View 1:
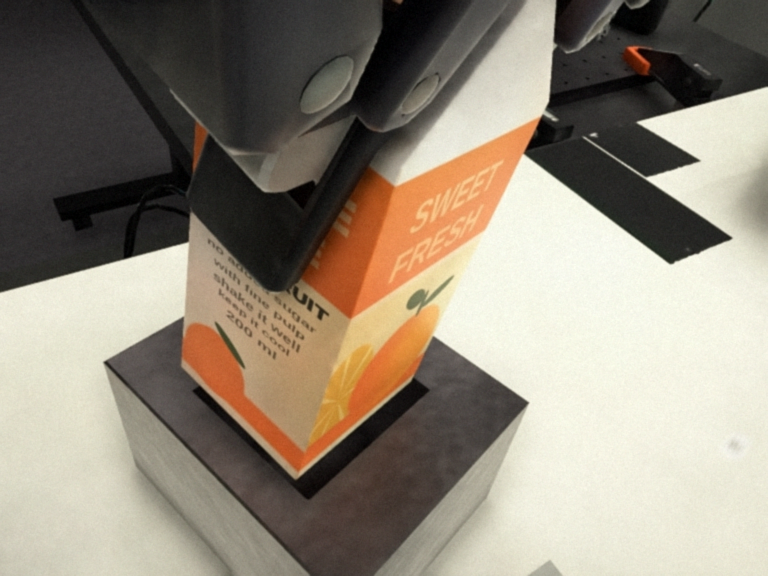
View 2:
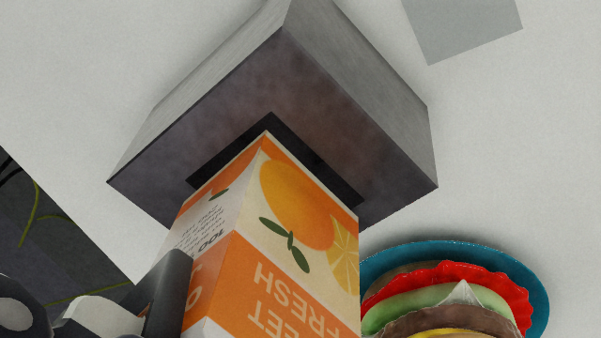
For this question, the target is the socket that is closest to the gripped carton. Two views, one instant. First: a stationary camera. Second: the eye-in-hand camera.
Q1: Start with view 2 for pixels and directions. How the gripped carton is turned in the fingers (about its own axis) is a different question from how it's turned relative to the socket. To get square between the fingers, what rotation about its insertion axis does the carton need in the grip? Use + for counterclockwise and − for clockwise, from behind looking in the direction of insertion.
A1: 3°
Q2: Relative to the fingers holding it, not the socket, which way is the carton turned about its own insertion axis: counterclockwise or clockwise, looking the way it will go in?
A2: Clockwise
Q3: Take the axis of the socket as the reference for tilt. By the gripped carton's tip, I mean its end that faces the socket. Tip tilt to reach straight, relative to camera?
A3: 8° toward the camera.
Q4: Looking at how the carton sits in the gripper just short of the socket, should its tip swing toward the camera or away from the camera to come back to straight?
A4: Its tip should swing 8° toward the camera.
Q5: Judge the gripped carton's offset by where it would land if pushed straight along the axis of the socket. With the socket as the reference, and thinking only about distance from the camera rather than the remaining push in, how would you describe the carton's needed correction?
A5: Closer to the camera
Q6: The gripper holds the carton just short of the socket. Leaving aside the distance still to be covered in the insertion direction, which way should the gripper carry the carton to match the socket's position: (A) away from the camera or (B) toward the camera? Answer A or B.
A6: B
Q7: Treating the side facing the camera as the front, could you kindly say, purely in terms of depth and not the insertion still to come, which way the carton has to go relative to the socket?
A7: Toward the front
